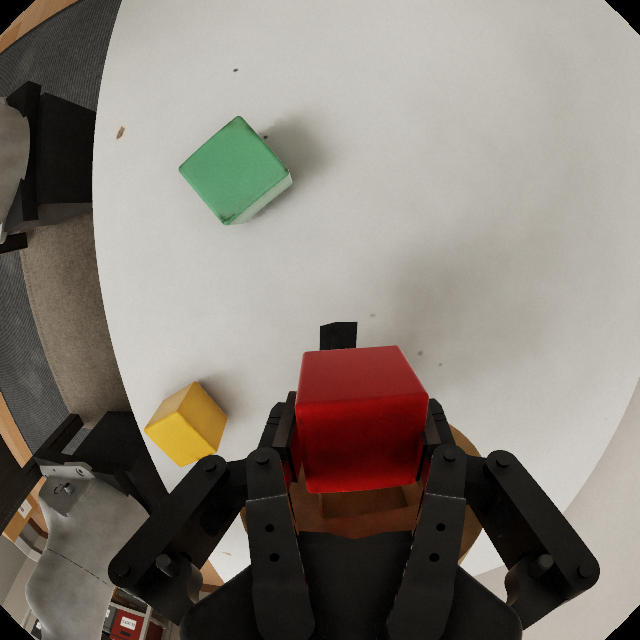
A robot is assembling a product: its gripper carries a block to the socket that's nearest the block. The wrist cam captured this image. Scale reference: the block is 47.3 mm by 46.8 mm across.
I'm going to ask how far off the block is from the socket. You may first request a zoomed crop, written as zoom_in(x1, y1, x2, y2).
zoom_in(210, 290, 460, 540)
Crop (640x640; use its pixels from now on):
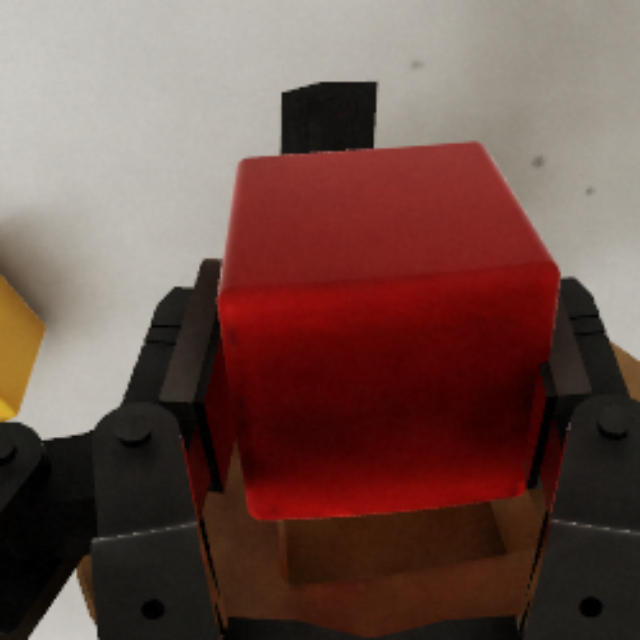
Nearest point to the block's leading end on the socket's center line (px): [397, 422]

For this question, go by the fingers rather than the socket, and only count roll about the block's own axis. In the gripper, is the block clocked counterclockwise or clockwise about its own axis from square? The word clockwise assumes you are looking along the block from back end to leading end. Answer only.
Counterclockwise

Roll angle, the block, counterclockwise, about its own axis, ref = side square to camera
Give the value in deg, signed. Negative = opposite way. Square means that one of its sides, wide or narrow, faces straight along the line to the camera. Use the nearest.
5.6
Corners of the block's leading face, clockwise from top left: [258, 356], [473, 339], [528, 500], [250, 525]
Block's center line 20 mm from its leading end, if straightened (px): [376, 345]
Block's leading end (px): [378, 424]
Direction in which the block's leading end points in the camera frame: [0.07, 0.95, 0.30]
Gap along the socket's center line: 0.015 m

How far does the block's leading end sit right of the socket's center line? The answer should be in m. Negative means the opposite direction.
-0.004

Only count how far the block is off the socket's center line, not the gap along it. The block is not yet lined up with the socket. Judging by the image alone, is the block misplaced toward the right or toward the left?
Toward the left
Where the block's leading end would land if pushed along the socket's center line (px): [378, 474]
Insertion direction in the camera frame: [0.09, 0.94, 0.33]
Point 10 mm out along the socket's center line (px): [397, 440]

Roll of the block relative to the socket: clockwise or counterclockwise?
Clockwise
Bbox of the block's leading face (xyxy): [250, 339, 528, 525]
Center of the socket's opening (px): [396, 473]
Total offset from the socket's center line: 0.004 m
